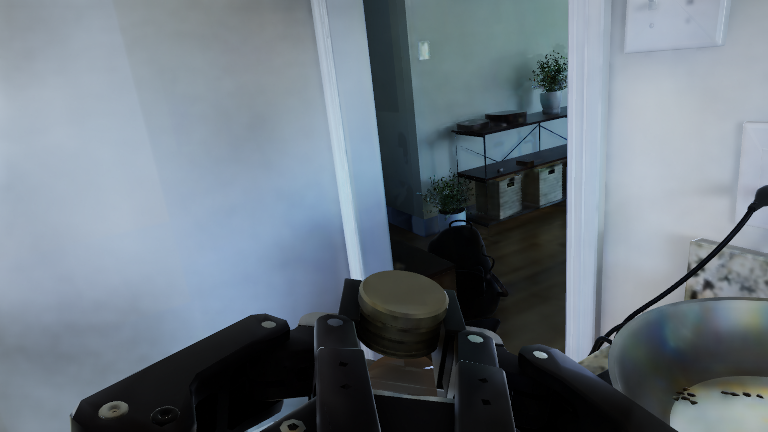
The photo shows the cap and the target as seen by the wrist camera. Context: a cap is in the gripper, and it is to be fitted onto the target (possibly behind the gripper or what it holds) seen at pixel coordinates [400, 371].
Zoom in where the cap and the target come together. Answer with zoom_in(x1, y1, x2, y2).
zoom_in(320, 250, 500, 430)
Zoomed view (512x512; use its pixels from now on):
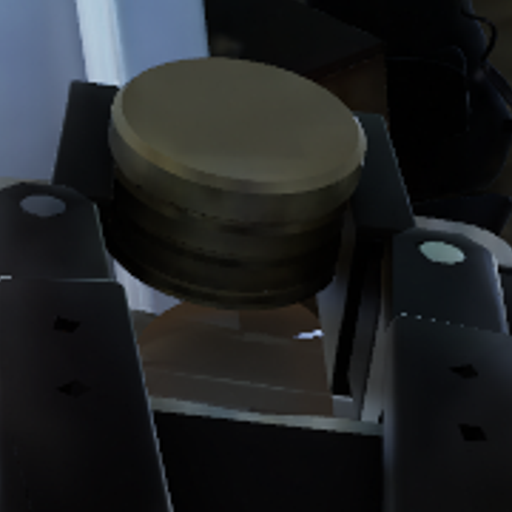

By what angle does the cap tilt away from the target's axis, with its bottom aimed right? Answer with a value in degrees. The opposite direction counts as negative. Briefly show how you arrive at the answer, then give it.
Bottom at [221, 232]
10 mm back along its center line: [232, 163]
If it were straight, that would be at [212, 161]
The difference has a component of 19.0 px right
At about 8.16 px/mm, that's 19.0 / 8.16 = 2.3 mm
Its tail end leans asin(2.3 / 10) = 13° that way, so its bottom points left
Answer: -13

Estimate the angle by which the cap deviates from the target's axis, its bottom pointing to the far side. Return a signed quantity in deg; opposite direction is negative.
+3
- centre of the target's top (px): [229, 346]
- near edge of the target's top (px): [237, 411]
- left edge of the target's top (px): [132, 358]
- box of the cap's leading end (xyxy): [98, 164, 343, 312]
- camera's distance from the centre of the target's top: 18.4 cm
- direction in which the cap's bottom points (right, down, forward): [-0.13, 0.93, 0.35]
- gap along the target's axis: 16.4 mm
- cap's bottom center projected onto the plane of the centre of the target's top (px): [233, 344]
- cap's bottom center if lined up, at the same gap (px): [216, 235]
